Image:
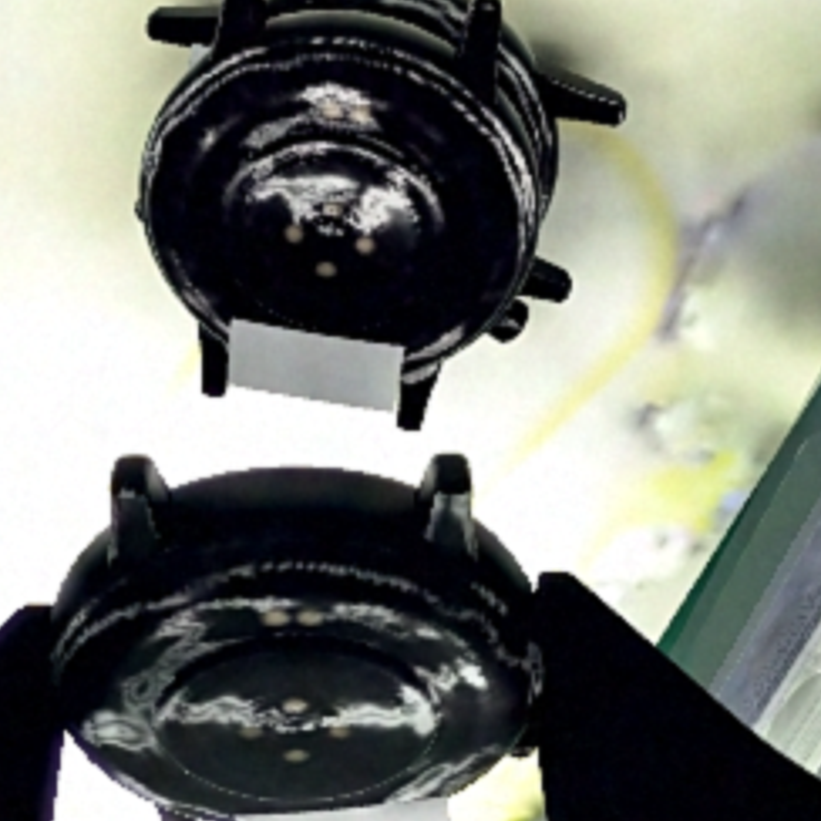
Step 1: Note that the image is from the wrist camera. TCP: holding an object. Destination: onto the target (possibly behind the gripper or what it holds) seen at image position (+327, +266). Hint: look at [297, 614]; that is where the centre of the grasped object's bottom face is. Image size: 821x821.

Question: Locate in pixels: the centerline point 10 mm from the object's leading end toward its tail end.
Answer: [296, 710]

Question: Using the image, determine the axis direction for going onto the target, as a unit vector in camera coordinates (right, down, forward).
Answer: [0.13, -0.51, 0.85]

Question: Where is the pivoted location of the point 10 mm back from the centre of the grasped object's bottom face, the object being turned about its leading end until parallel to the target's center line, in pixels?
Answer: [279, 703]

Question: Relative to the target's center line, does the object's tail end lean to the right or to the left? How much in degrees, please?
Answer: right, 8.9°

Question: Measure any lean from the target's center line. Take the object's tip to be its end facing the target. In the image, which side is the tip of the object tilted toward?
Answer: Left

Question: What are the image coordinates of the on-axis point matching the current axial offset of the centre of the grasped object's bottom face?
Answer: [279, 454]

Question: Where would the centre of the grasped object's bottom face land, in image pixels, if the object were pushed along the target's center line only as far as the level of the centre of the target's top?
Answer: [338, 409]

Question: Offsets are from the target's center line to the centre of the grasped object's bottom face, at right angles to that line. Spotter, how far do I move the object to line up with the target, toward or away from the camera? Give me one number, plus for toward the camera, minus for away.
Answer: +19 mm

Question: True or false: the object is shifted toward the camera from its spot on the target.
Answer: False

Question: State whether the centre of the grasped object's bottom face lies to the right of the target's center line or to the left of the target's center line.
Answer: right

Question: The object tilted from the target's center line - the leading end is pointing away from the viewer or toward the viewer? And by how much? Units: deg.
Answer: toward, 3.3°

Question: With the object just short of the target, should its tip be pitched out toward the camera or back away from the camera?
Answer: Back away from the camera

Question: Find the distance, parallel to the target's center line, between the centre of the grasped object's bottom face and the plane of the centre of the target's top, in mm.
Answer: 31 mm
